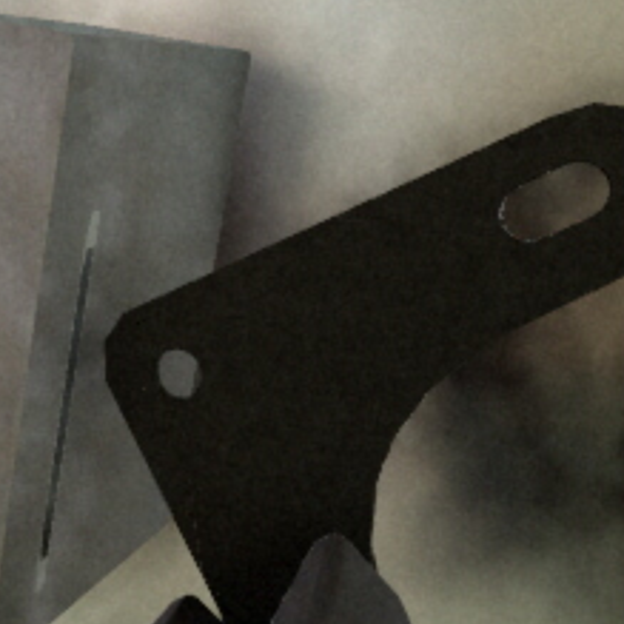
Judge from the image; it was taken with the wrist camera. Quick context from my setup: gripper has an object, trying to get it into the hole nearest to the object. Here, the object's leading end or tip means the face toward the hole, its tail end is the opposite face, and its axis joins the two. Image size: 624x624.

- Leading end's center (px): (104, 341)
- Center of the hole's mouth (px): (65, 409)
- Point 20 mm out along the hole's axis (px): (198, 450)
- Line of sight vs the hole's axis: 67.0°
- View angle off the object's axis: 67.6°
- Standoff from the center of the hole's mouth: 5.1 mm
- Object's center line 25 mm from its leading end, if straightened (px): (282, 390)
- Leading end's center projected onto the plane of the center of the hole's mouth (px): (70, 332)
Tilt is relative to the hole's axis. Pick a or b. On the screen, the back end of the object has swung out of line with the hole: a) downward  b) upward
a
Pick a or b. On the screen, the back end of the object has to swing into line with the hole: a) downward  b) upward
b
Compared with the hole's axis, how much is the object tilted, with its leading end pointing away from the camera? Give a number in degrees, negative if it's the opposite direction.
0.2
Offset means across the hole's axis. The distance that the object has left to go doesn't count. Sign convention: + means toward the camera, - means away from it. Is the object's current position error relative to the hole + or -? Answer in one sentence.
The error is +.
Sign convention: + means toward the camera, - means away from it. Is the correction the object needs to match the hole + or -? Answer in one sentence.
The correction is -.
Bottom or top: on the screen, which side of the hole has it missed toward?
top
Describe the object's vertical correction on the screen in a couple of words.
Move it down
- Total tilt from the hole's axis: 7.5°
